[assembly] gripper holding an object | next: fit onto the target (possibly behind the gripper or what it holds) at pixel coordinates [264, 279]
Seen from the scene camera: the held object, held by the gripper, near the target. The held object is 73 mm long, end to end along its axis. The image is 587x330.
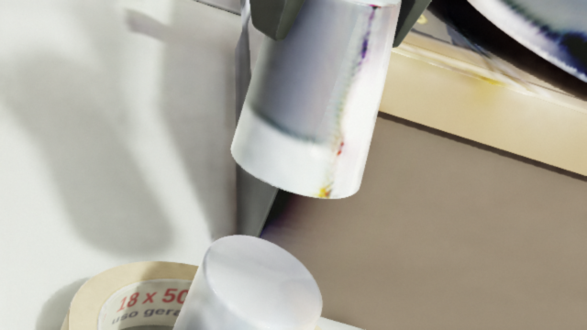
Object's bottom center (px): (295, 166)
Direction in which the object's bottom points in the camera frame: [-0.24, 0.92, 0.31]
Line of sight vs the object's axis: 72 deg
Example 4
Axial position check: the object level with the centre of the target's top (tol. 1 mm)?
No
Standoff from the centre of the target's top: 36.7 mm
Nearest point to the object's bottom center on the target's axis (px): (307, 183)
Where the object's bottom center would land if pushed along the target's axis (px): (252, 262)
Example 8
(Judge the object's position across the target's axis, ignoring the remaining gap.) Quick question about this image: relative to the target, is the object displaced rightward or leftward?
It's displaced leftward.
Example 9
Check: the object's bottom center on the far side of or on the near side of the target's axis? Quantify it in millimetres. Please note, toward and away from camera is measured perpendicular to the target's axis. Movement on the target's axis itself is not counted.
6.6 mm to the far side
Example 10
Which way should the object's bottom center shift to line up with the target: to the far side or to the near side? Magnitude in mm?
6.6 mm to the near side
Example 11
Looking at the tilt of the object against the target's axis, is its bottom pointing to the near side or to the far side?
Near side
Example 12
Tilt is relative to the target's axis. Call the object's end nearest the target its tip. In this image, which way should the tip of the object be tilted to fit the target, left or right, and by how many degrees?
Left, 9 degrees
